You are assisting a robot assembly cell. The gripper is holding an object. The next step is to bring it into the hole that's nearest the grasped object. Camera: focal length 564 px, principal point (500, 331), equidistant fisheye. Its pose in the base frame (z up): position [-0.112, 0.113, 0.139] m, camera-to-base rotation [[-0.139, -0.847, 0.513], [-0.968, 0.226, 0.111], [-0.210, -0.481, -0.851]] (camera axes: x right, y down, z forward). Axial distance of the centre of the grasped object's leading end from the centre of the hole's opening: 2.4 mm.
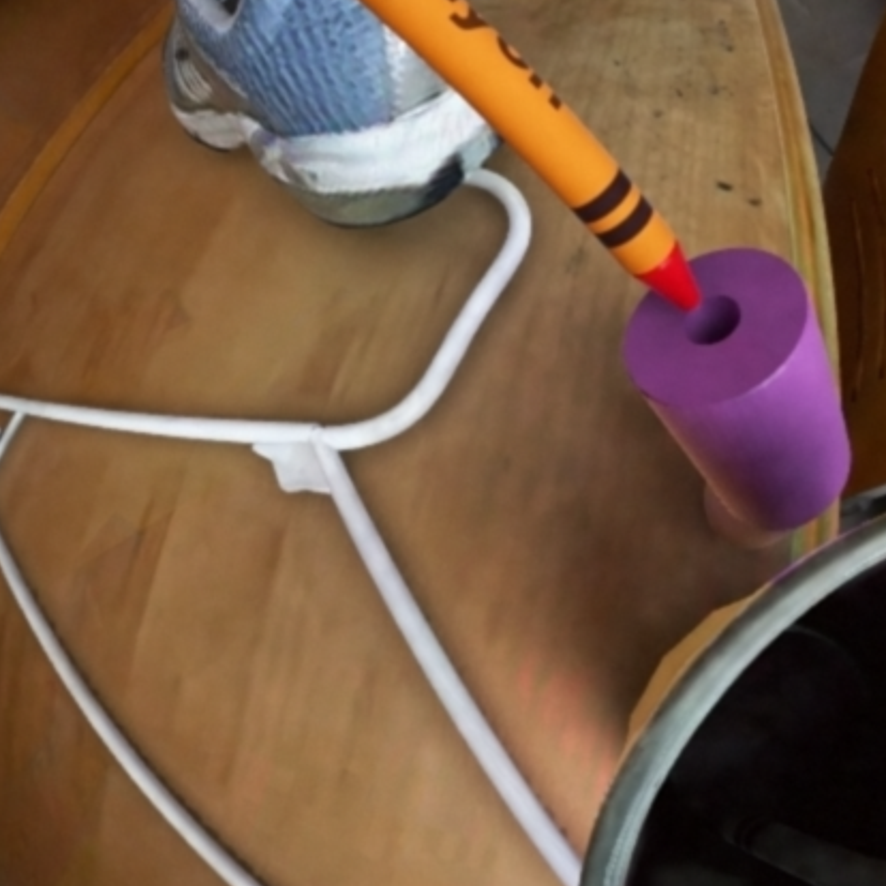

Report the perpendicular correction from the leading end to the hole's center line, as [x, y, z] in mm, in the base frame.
[-2.0, -1.3, 1.2]
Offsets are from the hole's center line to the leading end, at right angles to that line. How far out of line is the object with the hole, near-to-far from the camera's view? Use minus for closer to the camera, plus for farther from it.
+2.3 mm
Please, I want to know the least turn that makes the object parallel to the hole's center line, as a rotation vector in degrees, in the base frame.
[8, -6, -1]
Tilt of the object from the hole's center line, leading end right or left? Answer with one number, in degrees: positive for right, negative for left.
+8
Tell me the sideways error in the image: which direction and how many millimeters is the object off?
Left, 1.4 mm
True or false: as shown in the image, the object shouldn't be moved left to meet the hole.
True
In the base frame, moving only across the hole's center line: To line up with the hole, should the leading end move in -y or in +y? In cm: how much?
0.13 cm -y
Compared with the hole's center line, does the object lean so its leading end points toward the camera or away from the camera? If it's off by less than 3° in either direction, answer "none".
toward
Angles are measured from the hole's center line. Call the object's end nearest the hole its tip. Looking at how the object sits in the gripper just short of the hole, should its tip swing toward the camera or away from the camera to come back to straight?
Its tip should swing 6° away from the camera.
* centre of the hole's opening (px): (711, 319)
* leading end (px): (692, 304)
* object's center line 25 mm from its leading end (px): (585, 177)
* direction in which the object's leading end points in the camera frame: [0.68, 0.60, 0.42]
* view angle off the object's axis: 53°
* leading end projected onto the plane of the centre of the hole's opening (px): (698, 314)
